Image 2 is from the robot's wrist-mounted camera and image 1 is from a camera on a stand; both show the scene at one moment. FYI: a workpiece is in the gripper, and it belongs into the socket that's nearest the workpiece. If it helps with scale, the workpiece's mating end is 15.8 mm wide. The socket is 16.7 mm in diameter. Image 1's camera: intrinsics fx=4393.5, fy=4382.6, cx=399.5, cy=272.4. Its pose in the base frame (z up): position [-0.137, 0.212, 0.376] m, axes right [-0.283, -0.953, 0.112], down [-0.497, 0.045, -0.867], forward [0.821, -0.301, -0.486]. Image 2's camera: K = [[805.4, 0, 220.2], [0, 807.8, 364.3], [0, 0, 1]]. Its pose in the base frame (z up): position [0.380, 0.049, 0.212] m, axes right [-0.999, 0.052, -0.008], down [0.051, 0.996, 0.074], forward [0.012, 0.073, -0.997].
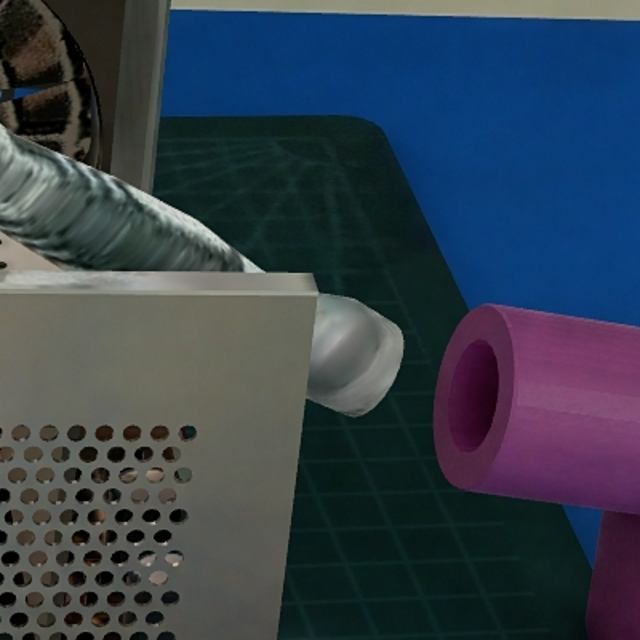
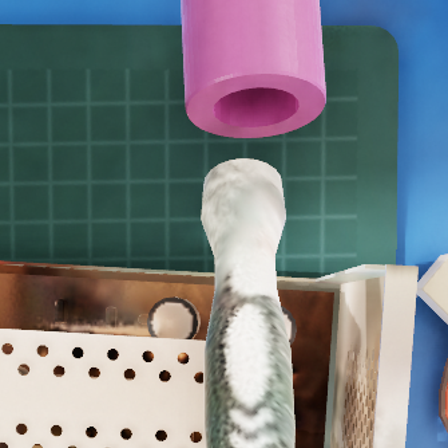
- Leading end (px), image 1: [374, 371]
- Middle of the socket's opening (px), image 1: [473, 396]
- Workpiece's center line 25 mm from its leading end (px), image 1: [236, 300]
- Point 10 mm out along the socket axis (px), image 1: [410, 387]
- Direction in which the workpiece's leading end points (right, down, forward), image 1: [0.78, 0.41, 0.48]
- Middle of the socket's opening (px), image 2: [255, 108]
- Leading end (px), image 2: [242, 182]
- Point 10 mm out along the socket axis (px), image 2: [258, 157]
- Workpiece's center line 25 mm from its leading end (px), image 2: [245, 294]
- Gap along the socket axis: 0.015 m
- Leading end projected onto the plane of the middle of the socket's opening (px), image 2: [238, 109]
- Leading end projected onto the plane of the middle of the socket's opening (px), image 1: [465, 385]

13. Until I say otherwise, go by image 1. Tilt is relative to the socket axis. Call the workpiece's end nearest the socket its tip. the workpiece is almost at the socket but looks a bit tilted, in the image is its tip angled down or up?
its tip is angled down.

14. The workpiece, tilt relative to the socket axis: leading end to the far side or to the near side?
Far side

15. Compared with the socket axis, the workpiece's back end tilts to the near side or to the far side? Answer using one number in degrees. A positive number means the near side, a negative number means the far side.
6.7

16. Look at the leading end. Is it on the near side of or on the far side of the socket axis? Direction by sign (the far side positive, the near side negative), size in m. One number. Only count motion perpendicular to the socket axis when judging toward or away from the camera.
0.003

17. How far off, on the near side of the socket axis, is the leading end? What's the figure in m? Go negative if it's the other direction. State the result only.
-0.003
